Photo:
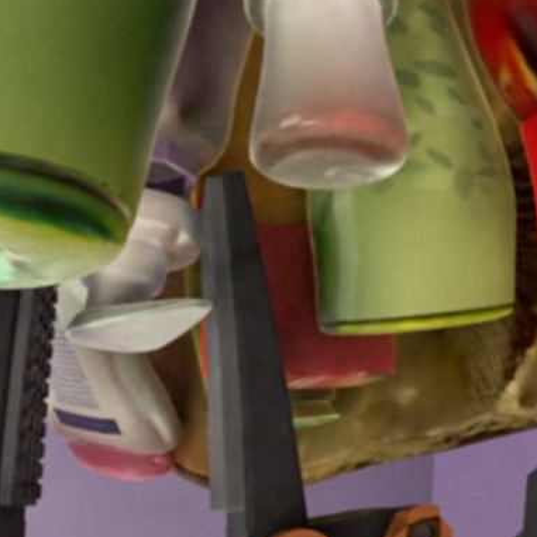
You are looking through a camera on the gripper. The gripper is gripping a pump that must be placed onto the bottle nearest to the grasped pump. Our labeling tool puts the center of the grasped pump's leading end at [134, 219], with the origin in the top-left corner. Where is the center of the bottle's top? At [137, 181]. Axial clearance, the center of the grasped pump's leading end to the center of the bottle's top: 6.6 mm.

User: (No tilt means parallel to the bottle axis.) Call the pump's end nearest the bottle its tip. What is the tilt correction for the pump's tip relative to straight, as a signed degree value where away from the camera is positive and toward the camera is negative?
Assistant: -8°
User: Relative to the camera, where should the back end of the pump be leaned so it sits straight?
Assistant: Away from the camera
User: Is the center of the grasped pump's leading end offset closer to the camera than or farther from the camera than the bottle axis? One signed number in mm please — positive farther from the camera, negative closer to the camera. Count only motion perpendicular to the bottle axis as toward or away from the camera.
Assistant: +6.0
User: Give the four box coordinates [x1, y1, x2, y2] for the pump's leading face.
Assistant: [64, 182, 205, 247]
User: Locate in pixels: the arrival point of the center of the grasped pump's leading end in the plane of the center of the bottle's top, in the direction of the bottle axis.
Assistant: [137, 191]
